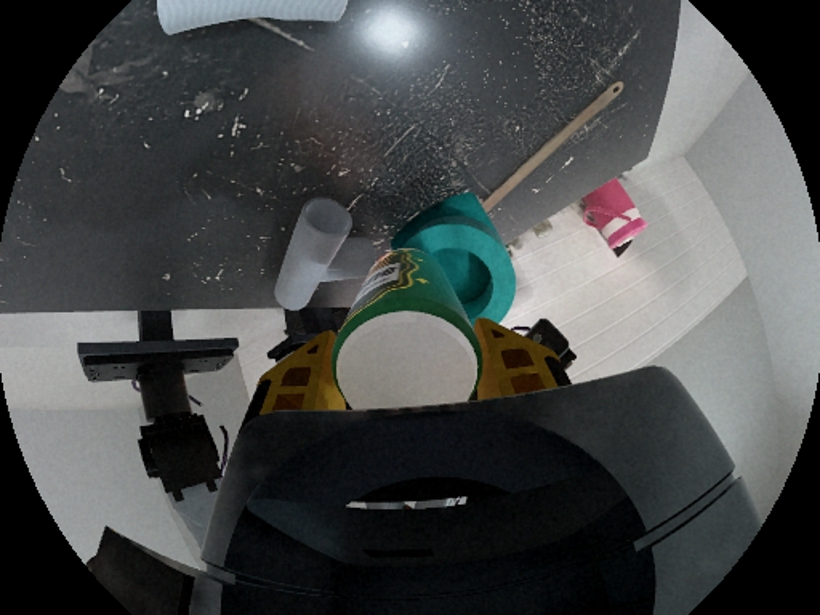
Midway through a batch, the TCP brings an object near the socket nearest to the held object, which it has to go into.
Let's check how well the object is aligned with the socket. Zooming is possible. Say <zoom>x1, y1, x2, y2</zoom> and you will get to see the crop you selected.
<zoom>200, 170, 560, 530</zoom>
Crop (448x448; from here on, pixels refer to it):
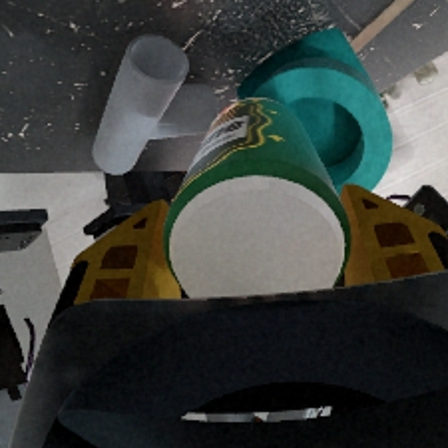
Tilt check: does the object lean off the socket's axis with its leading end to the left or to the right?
Left
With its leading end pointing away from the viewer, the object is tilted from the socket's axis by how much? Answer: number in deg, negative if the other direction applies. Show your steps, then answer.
If it were straight, the object would be seen about 26° from end-on
It's seen about 16° from end-on
Its rear end leans 26 - 16 = 10° toward the viewer, so its leading end points away from the viewer
Final answer: +10
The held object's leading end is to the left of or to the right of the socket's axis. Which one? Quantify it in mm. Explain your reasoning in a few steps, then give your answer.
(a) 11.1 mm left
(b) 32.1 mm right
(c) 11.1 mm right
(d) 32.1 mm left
Leading end at (257, 141), socket at (313, 145)
Gap along the axis ≈ 7.0 mm
Pushed straight in, it lands at (259, 137)
Its miss has a component of 53.6 px to the left
Scale that way ≈ 1.67 px/mm
Offset = 53.6 / 1.67 = 32.1 mm
Final answer: d
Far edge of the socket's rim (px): (295, 185)
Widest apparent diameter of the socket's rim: 100 px
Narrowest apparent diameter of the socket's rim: 92 px
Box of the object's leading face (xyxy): [212, 97, 301, 182]
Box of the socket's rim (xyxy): [264, 96, 364, 189]
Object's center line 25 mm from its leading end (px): (257, 154)
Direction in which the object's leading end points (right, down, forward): [-0.01, -0.36, 0.93]
